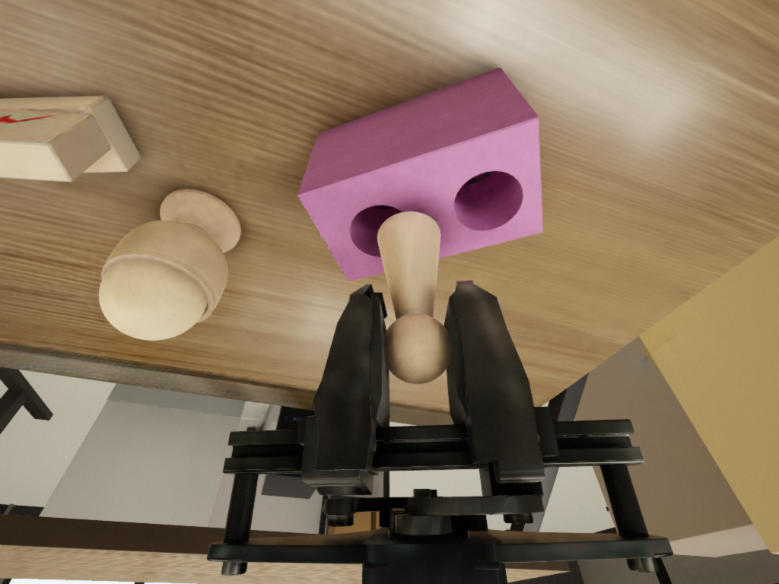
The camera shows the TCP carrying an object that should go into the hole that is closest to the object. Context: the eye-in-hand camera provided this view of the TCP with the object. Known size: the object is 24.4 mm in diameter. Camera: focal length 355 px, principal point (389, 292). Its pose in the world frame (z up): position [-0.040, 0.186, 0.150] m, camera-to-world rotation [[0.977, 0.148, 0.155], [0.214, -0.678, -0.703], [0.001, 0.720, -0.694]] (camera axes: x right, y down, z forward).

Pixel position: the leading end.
(408, 237)

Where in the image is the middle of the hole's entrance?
(381, 232)

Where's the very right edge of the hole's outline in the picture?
(413, 232)

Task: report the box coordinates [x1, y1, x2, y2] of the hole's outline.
[350, 205, 413, 256]

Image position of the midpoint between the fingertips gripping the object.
(413, 301)

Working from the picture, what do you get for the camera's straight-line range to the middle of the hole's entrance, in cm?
14.3 cm

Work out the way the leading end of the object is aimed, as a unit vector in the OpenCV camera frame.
[-0.01, -0.75, 0.66]

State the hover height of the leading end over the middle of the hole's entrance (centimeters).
0.5 cm

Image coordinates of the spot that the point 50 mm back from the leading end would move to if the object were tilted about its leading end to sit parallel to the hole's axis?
(415, 343)

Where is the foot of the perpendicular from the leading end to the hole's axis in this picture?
(381, 240)

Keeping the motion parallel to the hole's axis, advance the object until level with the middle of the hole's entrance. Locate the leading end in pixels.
(408, 230)

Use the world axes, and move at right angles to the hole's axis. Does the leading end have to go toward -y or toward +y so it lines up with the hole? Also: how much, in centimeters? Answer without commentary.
-y, 0.4 cm

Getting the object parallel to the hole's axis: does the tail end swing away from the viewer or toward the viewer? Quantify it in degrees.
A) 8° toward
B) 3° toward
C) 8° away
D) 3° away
B

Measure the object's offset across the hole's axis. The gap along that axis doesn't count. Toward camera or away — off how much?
1 mm toward the camera.

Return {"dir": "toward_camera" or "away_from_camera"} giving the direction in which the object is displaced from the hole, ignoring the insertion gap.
{"dir": "toward_camera"}

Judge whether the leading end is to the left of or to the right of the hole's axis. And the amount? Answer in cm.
Right, 1.1 cm

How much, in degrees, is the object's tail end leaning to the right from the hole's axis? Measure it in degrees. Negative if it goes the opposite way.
0

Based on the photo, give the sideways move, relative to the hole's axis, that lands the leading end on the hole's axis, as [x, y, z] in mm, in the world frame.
[-10.1, -3.6, 0.0]

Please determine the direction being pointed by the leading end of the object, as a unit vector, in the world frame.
[-0.02, 0.04, -1.00]

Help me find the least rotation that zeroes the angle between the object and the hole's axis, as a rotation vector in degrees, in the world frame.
[-2, -1, 0]
